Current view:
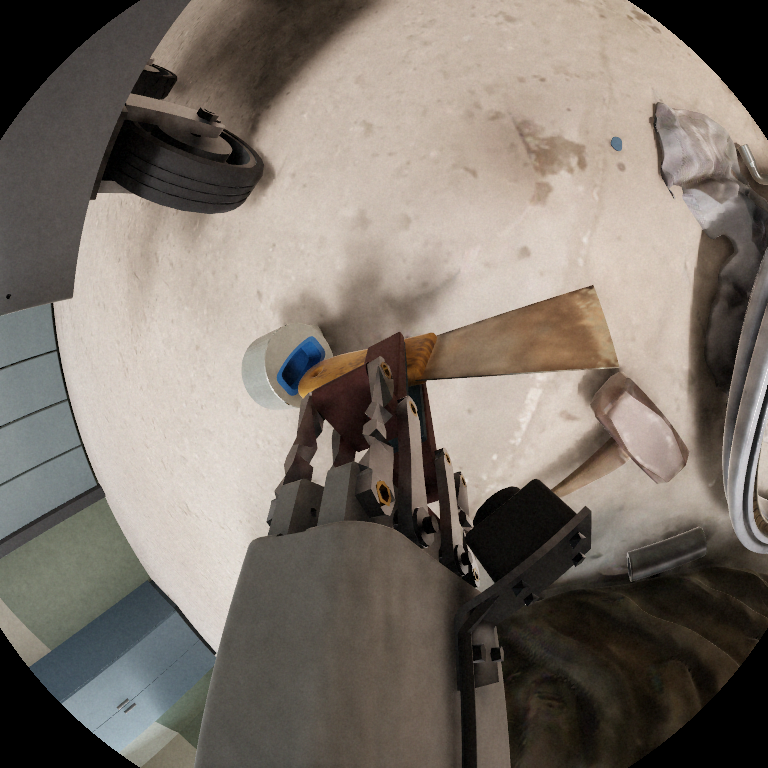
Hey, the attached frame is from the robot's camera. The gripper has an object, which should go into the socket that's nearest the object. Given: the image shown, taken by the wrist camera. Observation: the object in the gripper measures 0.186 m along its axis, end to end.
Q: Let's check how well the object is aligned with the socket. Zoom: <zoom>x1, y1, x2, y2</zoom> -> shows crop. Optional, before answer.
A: <zoom>210, 290, 420, 500</zoom>
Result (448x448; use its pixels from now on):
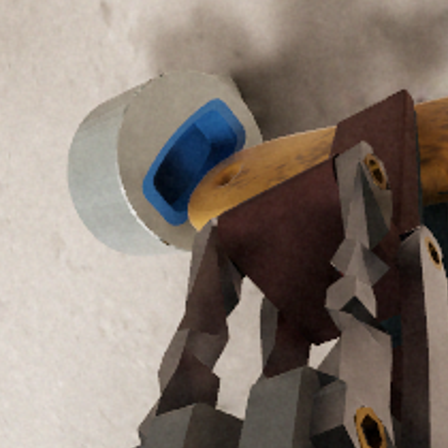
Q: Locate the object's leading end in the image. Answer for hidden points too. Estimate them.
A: [210, 201]
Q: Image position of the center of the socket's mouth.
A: [197, 159]
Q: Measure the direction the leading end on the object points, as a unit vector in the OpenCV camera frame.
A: [-0.78, 0.15, 0.61]
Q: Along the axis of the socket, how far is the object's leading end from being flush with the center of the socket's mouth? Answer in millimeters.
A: 6.9 mm
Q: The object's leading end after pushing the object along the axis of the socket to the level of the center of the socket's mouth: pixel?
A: [199, 203]
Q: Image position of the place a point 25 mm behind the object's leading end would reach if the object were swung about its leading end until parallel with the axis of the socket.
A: [258, 193]
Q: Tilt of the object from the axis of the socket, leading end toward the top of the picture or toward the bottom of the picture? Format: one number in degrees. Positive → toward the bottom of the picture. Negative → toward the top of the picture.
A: 2
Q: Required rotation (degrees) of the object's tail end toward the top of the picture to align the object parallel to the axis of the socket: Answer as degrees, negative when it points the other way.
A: -2
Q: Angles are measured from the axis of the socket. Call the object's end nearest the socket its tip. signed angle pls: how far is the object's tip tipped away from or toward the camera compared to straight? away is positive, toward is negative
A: -3°
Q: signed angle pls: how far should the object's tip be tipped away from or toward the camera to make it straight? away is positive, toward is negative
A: +3°
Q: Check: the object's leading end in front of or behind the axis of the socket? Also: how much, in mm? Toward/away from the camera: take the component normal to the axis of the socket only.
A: In front, 2.9 mm
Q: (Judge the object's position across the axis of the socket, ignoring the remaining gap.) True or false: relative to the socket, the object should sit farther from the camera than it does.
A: True
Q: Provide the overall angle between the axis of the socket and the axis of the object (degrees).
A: 4°
